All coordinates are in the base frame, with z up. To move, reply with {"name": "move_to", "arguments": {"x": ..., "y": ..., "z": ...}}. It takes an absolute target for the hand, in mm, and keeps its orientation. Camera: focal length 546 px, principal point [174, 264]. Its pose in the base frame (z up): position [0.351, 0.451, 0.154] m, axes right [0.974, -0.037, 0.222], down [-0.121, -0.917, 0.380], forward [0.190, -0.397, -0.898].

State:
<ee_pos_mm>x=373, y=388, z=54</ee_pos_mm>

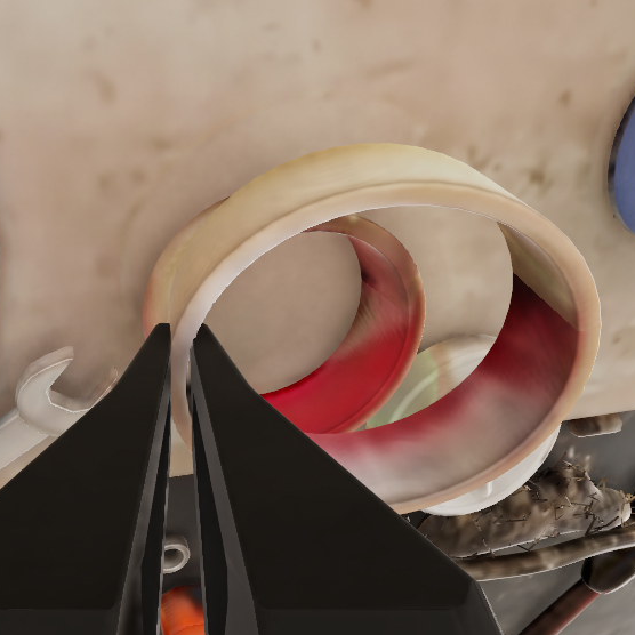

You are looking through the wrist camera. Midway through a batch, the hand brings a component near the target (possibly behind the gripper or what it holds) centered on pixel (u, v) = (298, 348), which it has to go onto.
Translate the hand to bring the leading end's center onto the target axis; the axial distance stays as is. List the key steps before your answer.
Now at x=373, y=388, z=54
Move by x=-3, y=-18, z=0
x: 373 - 3 = 370
y: 388 - 18 = 370
z: 54 + 0 = 54
=> {"name": "move_to", "arguments": {"x": 370, "y": 370, "z": 54}}
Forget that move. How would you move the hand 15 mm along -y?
{"name": "move_to", "arguments": {"x": 373, "y": 373, "z": 54}}
